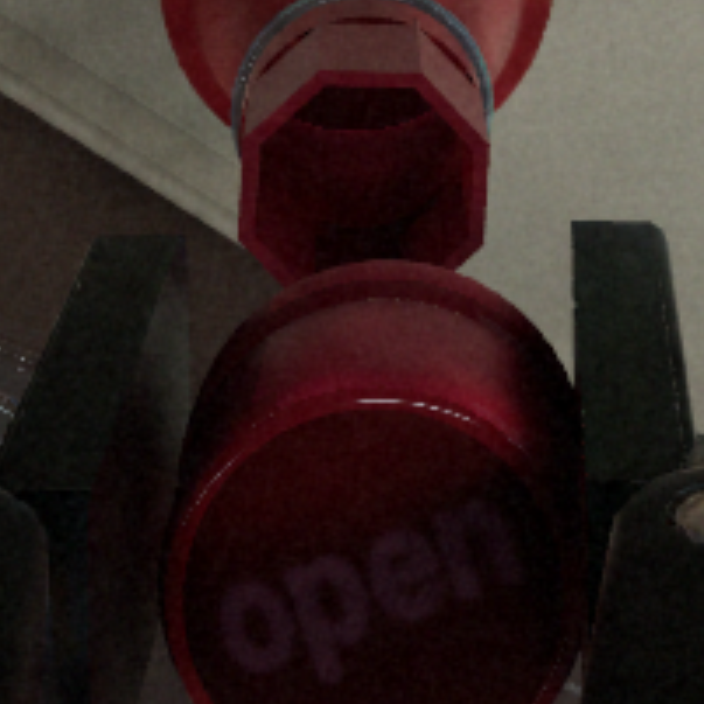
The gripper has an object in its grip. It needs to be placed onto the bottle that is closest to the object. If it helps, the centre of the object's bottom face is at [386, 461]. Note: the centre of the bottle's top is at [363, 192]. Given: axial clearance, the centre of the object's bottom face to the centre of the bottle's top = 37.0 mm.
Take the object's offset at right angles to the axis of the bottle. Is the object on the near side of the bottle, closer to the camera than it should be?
No

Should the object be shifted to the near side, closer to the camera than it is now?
Yes

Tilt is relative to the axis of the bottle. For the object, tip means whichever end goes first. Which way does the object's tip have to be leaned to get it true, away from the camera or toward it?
Toward

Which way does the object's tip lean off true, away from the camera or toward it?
Away
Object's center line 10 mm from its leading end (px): [379, 535]
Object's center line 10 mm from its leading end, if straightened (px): [390, 545]
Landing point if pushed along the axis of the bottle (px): [377, 231]
